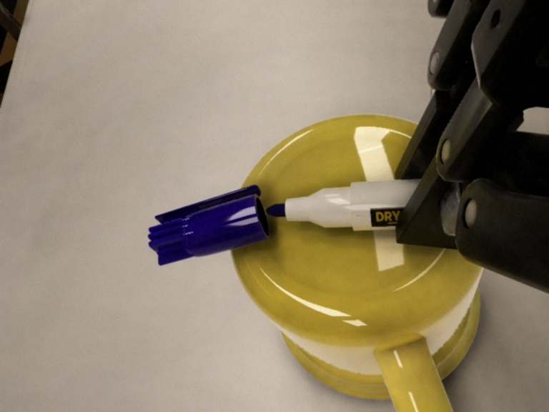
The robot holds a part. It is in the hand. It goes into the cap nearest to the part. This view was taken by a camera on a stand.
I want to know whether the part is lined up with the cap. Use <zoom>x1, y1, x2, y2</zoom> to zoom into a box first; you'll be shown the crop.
<zoom>240, 140, 370, 270</zoom>
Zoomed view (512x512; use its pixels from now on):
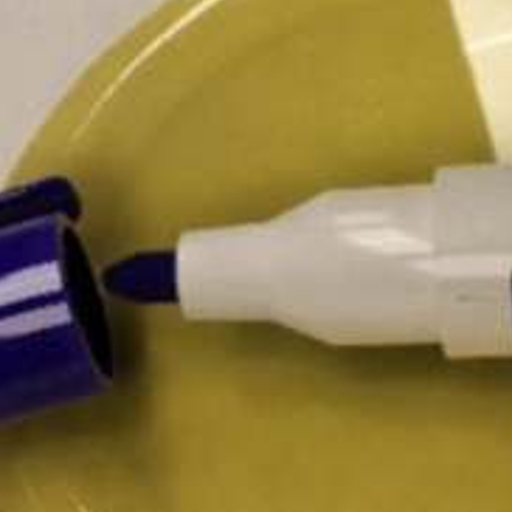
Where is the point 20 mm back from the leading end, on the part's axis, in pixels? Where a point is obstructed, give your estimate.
(337, 267)
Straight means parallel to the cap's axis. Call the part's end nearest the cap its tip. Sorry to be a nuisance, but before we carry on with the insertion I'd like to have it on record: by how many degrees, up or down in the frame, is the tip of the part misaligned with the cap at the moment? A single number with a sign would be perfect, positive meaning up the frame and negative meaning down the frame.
+12°
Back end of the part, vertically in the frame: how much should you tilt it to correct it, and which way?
12°, up
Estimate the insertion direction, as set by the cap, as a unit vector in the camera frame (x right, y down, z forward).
[-0.95, 0.27, 0.14]
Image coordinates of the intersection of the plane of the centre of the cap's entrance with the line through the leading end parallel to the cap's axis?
(84, 284)
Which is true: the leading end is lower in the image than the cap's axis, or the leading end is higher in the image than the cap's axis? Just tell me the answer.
Higher
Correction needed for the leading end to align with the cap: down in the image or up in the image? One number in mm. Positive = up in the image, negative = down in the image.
-1
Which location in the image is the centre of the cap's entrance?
(88, 302)
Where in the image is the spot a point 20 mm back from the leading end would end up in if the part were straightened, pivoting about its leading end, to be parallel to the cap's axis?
(330, 213)
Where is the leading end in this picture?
(100, 280)
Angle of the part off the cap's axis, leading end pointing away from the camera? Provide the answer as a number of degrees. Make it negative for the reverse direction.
8
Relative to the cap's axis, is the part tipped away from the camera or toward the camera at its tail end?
Toward
